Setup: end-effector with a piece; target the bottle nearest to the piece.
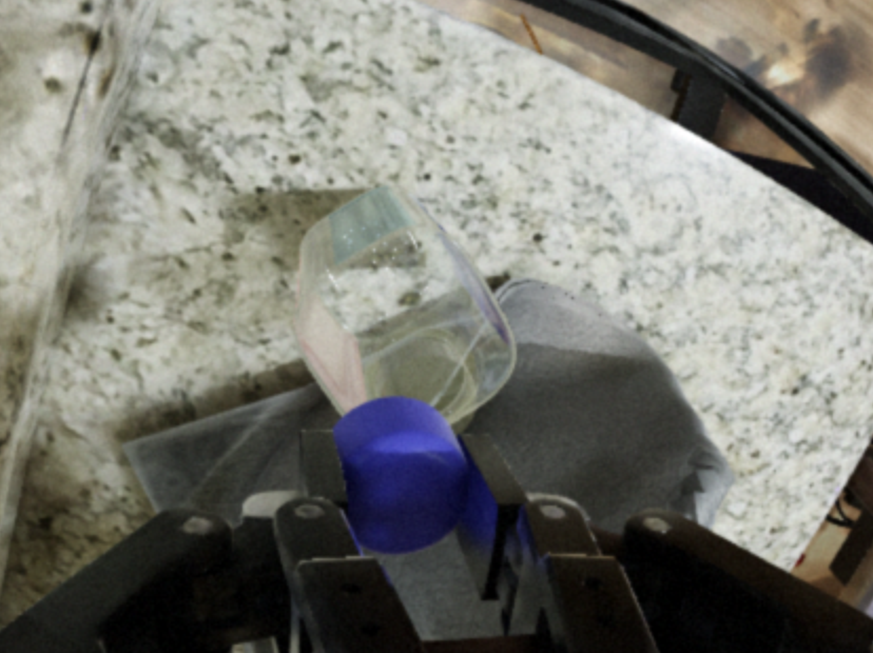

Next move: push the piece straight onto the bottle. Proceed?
Not yet. Tilt the piece's back end 4° left and 3° toward the camera, pivoting on its leading end. Move the piece 12.4 mm right and 0.7 mm toward the camera. Then push it straight on.
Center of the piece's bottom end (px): (389, 457)
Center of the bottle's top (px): (428, 402)
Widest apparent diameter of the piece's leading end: 136 px
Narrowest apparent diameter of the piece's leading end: 116 px
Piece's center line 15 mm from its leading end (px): (400, 491)
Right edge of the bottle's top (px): (476, 389)
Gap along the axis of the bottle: 22.7 mm
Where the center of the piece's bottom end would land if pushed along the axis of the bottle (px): (382, 417)
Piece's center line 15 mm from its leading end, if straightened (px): (395, 490)
